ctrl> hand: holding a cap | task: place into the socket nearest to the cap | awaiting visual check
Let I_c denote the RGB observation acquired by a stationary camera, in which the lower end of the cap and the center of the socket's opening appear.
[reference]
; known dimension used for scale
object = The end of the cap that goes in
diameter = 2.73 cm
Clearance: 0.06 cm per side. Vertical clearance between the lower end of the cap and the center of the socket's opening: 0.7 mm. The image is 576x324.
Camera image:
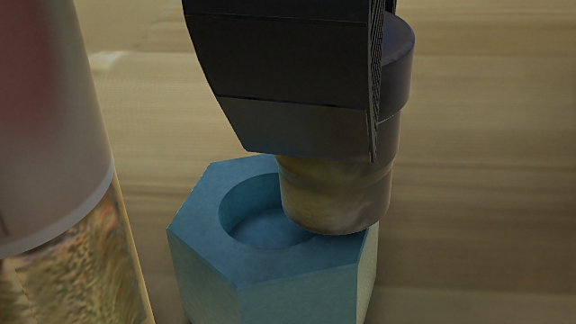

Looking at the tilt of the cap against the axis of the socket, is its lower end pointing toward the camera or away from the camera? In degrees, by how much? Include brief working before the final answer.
If it were straight, the cap would be seen about 50° from end-on
It's seen about 51° from end-on
Its rear end leans 51 - 50 = 1° away from the camera, so its lower end points toward the camera
Final answer: 1° toward

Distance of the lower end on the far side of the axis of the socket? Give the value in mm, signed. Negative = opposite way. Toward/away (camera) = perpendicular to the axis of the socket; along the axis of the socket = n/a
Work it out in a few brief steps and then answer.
Lower end at [335, 199], socket at [275, 207]
Gap along the axis ≈ 0.7 mm
Pushed straight in, it lands at [335, 201]
Its miss has a component of 3.9 px away from the camera
Scale that way ≈ 2.65 px/mm
Offset = 3.9 / 2.65 = 1.5 mm
Final answer: 1.5
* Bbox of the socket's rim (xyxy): [218, 172, 333, 248]
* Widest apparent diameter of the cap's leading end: 108 px
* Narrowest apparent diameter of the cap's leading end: 68 px
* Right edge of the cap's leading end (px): [390, 197]
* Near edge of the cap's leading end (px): [339, 236]
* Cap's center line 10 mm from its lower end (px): [334, 166]
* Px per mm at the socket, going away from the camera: 2.7
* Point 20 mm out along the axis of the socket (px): [270, 141]
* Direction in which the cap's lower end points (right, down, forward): [0.06, 0.81, 0.58]
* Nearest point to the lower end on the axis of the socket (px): [275, 205]
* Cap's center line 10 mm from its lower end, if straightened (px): [335, 167]
